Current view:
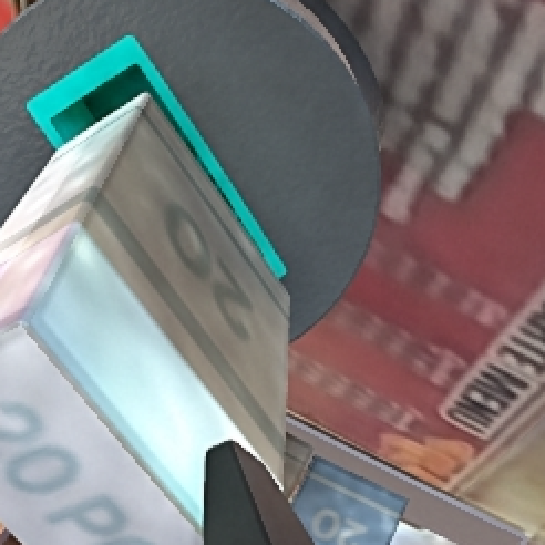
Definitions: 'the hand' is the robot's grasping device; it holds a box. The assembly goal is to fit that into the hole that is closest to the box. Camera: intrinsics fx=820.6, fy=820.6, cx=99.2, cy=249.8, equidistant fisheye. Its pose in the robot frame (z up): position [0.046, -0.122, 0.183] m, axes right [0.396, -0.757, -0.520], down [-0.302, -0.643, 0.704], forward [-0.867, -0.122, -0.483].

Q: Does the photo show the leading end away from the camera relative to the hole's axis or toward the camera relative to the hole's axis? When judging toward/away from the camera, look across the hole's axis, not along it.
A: toward
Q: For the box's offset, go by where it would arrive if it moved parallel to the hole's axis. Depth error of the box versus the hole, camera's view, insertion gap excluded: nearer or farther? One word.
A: nearer
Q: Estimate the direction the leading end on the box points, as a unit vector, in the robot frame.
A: [-0.53, 0.03, -0.85]
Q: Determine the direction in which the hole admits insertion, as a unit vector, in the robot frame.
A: [-0.57, 0.00, -0.82]
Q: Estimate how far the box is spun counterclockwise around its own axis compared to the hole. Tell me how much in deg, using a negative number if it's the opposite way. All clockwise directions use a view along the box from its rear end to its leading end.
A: 1.0
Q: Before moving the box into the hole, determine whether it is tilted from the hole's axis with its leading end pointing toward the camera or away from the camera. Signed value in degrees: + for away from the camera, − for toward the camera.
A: -3.4
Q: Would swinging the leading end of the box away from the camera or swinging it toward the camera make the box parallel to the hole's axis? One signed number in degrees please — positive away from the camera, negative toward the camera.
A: 3.4
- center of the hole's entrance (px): [158, 189]
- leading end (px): [176, 224]
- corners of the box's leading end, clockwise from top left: [55, 149], [147, 90], [291, 297], [201, 342]
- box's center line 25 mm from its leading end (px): [159, 283]
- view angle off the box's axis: 26.7 deg
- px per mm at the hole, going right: 4.2
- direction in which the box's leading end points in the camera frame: [0.21, -0.46, 0.86]
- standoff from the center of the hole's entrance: 24.4 mm
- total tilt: 3.4 deg
